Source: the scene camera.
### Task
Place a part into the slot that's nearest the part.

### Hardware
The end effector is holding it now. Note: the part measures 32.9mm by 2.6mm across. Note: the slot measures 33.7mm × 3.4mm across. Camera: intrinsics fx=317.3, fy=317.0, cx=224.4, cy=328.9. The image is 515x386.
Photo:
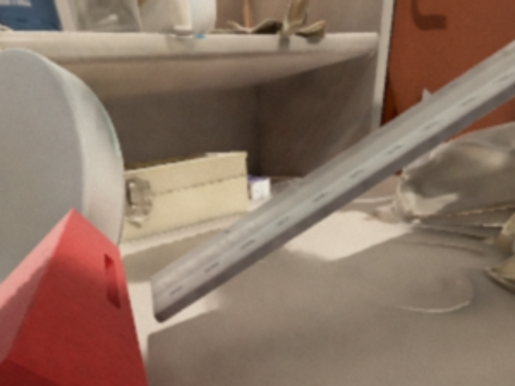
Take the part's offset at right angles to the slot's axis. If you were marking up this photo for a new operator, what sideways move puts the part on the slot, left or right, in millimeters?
Left, 10.7 mm
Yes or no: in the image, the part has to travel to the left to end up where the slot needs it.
Yes
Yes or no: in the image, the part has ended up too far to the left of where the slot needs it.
No
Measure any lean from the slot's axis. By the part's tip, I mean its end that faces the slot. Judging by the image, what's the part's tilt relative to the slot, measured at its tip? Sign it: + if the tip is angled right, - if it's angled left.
-11°
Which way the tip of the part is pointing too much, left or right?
It points too much to the left.
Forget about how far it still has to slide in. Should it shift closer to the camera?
Yes
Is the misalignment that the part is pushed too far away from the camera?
Yes
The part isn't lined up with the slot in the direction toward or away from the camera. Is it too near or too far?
Too far
